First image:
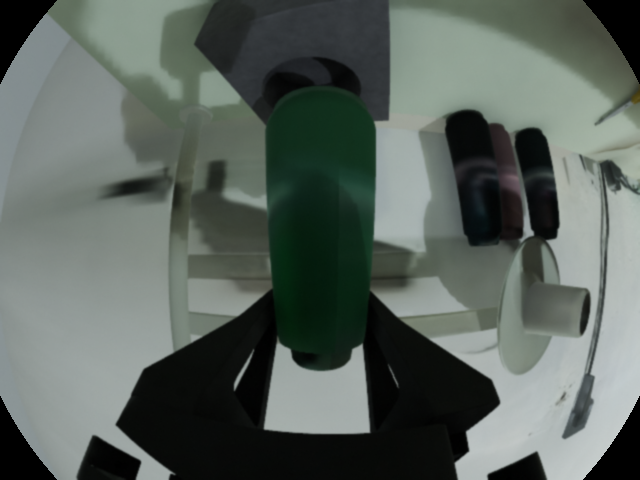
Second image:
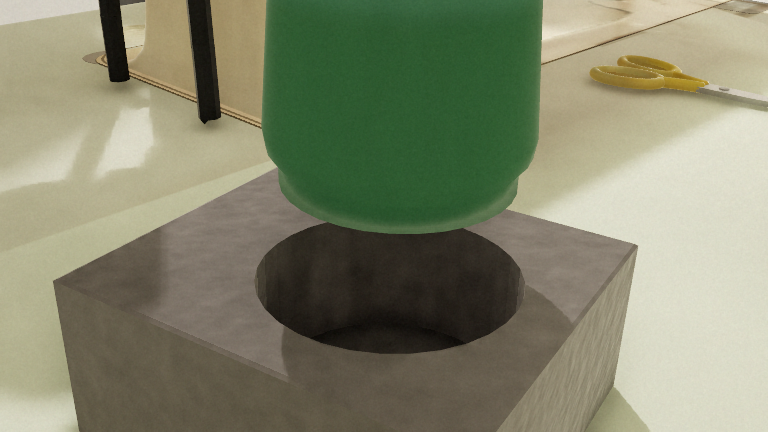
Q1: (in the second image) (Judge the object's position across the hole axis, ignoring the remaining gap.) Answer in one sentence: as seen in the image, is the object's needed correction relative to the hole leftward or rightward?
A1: Its needed correction is leftward.
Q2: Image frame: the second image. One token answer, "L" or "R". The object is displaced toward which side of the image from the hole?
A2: R
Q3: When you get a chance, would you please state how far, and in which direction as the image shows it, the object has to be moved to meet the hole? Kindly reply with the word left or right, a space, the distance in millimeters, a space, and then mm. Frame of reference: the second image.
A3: left 1 mm
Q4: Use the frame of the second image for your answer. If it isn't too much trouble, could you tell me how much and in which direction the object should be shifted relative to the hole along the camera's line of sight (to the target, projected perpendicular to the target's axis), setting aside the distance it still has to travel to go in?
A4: 6 mm toward the camera
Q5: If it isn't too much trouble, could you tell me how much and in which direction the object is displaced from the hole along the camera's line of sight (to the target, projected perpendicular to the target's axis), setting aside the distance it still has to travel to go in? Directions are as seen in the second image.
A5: 6 mm away from the camera
